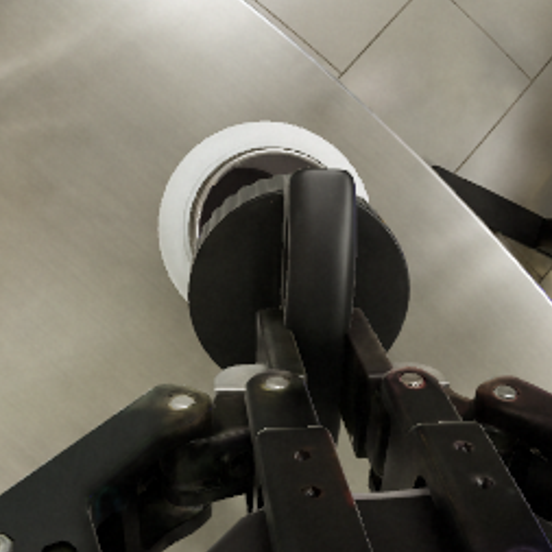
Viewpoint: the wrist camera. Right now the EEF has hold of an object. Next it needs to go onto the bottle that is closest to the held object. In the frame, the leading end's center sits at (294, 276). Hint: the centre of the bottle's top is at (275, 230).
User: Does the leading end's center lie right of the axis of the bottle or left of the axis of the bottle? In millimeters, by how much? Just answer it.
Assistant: 4 mm right

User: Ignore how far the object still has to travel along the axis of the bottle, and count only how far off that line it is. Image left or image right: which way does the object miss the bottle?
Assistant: Image right

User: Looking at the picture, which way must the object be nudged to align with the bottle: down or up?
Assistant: Up

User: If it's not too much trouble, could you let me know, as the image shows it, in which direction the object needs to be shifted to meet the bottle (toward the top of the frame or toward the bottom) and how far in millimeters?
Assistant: Toward the top of the frame, 14 mm

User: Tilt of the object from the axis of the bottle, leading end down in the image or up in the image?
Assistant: up

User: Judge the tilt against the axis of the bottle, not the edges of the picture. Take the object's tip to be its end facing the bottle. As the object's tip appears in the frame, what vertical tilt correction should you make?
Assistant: Tip tilted down
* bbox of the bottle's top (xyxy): [192, 148, 355, 311]
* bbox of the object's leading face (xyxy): [191, 173, 396, 368]
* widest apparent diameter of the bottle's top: 164 px
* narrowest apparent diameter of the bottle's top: 161 px
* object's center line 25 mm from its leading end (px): (302, 305)
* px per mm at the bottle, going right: 2.8
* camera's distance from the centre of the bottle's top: 24.2 cm
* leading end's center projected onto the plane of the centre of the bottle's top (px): (286, 270)
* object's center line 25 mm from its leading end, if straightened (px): (305, 283)
